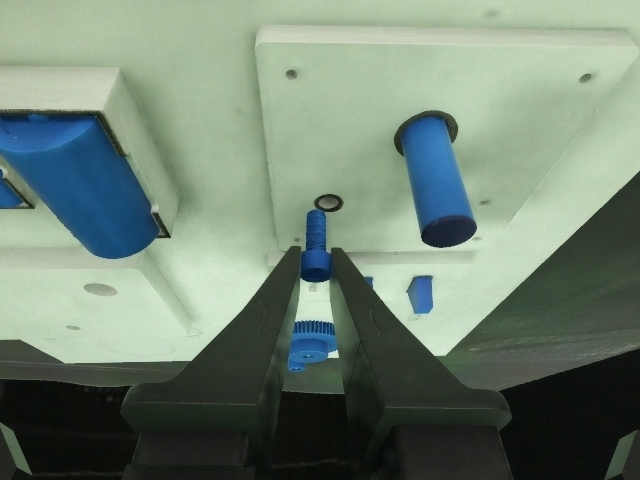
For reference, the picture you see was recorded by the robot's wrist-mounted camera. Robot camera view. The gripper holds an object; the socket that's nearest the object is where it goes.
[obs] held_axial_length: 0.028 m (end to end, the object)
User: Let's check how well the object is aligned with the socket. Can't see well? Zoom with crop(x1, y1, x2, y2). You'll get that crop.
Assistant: crop(240, 160, 370, 290)
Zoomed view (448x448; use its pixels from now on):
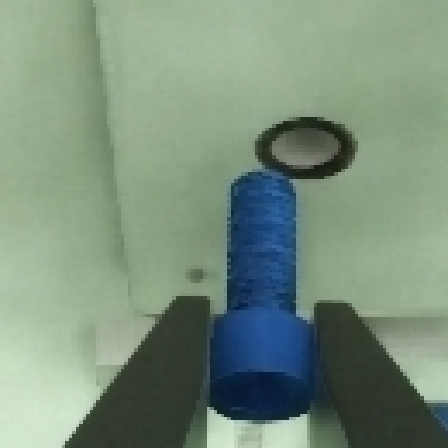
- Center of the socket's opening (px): (305, 150)
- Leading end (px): (263, 190)
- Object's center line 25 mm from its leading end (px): (260, 375)
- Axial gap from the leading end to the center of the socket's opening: 9.3 mm
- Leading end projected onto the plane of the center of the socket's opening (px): (261, 129)
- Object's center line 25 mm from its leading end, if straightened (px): (268, 376)
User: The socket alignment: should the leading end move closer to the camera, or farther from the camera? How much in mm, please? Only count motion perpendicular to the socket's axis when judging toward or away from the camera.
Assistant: Farther, 4.4 mm
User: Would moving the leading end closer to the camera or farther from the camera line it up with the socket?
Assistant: Farther
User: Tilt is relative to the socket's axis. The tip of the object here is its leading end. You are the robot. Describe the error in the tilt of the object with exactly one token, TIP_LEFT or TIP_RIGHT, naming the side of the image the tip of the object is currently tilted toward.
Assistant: TIP_RIGHT
